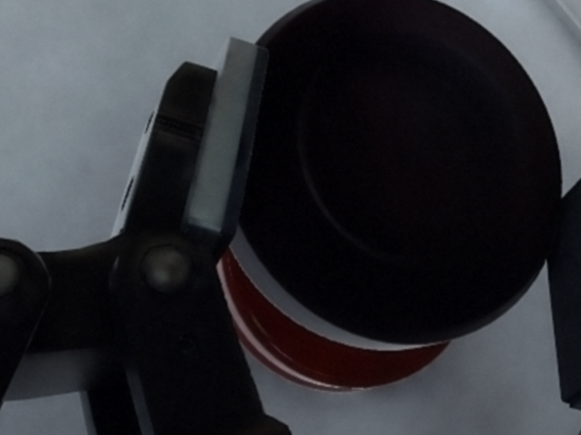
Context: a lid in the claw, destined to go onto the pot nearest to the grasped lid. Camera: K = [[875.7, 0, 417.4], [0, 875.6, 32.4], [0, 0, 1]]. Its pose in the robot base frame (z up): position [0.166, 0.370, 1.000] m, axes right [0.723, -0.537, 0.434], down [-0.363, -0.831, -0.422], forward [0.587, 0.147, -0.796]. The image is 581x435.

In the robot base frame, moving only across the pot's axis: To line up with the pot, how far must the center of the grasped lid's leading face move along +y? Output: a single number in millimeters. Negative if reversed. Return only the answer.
-9
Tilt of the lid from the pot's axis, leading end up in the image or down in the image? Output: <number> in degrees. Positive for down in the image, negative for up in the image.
-1
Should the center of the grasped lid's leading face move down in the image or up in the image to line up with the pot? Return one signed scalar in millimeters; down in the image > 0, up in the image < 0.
+2
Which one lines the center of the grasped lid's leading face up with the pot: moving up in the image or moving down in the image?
Down
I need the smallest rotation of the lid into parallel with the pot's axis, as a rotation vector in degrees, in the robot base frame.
[0, 1, 0]
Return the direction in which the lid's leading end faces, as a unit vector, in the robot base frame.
[0.02, 0.00, -1.00]
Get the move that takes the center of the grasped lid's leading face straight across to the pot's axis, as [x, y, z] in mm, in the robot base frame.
[9.5, -9.4, 0.0]
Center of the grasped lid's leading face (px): x=378, y=170
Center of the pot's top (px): x=360, y=238
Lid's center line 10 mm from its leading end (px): x=399, y=155
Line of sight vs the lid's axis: 28°
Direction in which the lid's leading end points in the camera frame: [-0.42, 0.41, 0.81]
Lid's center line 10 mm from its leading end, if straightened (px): x=400, y=154
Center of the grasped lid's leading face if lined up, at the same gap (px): x=440, y=189
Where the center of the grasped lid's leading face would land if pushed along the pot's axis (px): x=307, y=224
